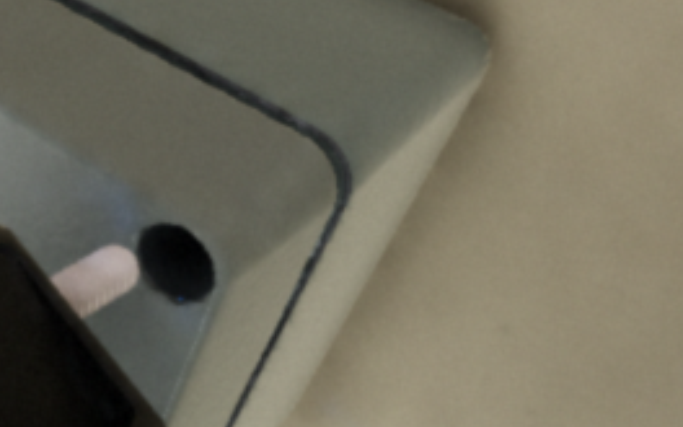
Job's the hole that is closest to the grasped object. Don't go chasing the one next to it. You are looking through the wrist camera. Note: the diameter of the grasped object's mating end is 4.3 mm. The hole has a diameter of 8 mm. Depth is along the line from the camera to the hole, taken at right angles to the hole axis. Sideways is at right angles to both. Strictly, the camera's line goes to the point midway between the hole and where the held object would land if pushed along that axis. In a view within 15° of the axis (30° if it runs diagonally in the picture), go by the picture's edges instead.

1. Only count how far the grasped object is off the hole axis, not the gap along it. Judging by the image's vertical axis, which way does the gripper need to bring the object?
Down
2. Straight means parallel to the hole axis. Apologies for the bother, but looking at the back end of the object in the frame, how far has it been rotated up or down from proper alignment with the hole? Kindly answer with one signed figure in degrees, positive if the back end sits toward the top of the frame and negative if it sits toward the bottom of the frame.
+5°
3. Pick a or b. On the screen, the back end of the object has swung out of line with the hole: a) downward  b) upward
b
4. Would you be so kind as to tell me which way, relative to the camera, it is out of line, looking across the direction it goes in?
Toward the camera
